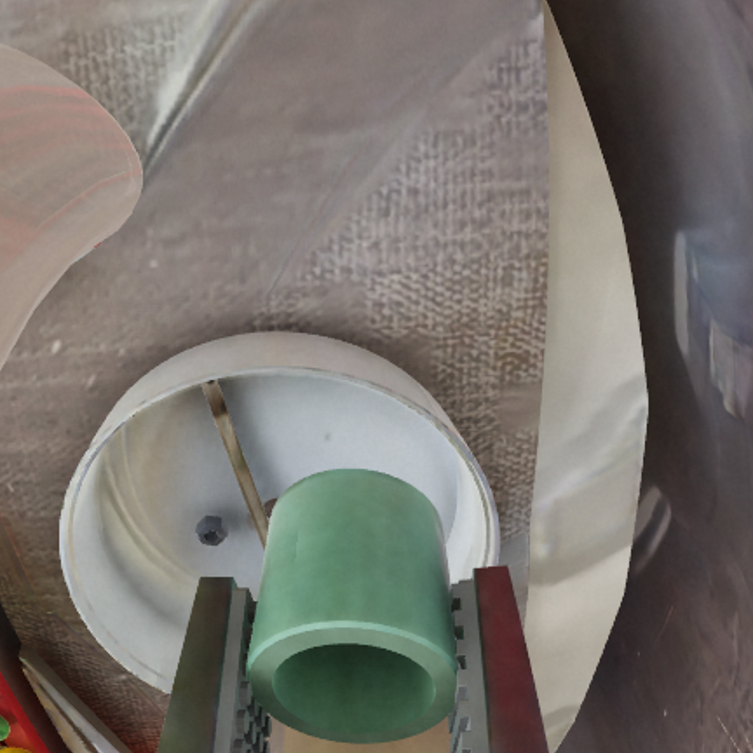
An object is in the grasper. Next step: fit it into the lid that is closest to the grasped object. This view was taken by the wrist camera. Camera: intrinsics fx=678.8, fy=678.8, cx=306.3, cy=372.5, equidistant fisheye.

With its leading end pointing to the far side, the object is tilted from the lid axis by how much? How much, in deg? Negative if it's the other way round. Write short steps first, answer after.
Leading end at [356, 529]
30 mm back along its center line: [354, 678]
If it were straight, that would be at [378, 663]
The difference has a component of 15.4 px to the far side
At about 4.96 px/mm, that's 15.4 / 4.96 = 3.1 mm
Its back end leans asin(3.1 / 30) = 6° that way, so its leading end points to the near side
=> -6
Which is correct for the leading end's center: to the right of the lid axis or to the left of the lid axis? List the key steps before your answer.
Leading end at [356, 529], lid at [278, 575]
Gap along the axis ≈ 19.8 mm
Pushed straight in, it lands at [346, 468]
Its miss has a component of 75.2 px right
Scale that way ≈ 5.04 px/mm
Offset = 75.2 / 5.04 = 14.9 mm
=> right
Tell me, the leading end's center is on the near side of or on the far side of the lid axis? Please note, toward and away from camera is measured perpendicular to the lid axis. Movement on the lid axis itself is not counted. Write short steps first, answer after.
Leading end at [356, 529], lid at [278, 575]
Gap along the axis ≈ 19.8 mm
Pushed straight in, it lands at [346, 468]
Its miss has a component of 101.9 px to the near side
Scale that way ≈ 4.07 px/mm
Offset = 101.9 / 4.07 = 25.0 mm
=> near side
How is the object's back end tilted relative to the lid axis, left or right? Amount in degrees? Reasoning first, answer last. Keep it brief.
Leading end at [356, 529]
30 mm back along its center line: [354, 678]
If it were straight, that would be at [378, 663]
The difference has a component of 24.0 px left
At about 7.66 px/mm, that's 24.0 / 7.66 = 3.1 mm
Its back end leans asin(3.1 / 30) = 6° that way, so its leading end points right
=> left, 6°
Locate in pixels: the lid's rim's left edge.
[68, 580]
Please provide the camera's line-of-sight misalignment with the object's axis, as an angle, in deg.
42°
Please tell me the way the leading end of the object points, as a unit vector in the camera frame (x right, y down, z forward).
[0.07, -0.48, 0.87]
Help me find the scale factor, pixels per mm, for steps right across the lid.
4.8
